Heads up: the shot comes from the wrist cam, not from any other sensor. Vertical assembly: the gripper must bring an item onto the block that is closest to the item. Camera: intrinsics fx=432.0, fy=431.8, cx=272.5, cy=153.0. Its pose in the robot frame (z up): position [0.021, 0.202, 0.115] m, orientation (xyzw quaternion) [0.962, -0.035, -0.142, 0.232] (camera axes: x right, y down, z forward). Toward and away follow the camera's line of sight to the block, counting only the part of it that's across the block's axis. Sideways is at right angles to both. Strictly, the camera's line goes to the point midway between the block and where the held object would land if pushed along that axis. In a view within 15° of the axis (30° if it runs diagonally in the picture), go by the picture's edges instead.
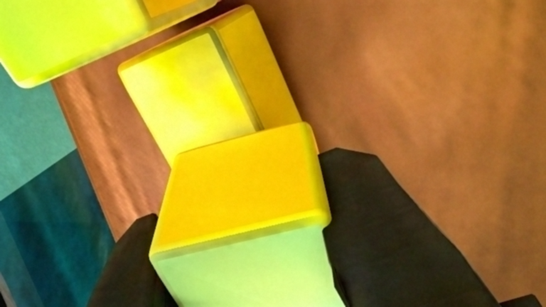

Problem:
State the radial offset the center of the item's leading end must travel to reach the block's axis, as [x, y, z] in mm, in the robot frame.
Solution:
[-12.8, 1.9, 0.0]
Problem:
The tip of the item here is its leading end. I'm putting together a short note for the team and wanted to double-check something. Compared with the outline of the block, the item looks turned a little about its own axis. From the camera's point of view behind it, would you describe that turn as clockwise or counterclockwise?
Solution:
Clockwise
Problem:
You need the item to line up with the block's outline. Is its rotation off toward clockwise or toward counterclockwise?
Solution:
It's off toward clockwise.
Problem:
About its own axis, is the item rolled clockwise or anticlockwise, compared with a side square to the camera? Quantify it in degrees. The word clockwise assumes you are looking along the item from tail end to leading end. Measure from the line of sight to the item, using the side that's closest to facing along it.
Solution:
16° anticlockwise
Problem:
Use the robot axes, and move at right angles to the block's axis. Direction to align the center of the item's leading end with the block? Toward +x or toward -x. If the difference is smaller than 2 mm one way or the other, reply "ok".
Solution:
-x
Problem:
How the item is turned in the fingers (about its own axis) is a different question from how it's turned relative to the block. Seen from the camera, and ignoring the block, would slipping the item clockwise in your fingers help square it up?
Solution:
No
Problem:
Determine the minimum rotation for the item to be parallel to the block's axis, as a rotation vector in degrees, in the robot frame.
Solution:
[-8, -16, 0]
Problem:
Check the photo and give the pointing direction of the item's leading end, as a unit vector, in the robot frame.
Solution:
[-0.27, 0.14, -0.95]
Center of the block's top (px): [218, 162]
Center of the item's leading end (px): [260, 187]
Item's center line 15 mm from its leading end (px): [260, 236]
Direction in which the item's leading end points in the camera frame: [-0.03, -0.56, 0.83]
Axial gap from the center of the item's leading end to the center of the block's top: 8 mm
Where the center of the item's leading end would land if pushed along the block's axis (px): [269, 169]
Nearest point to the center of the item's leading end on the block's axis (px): [205, 179]
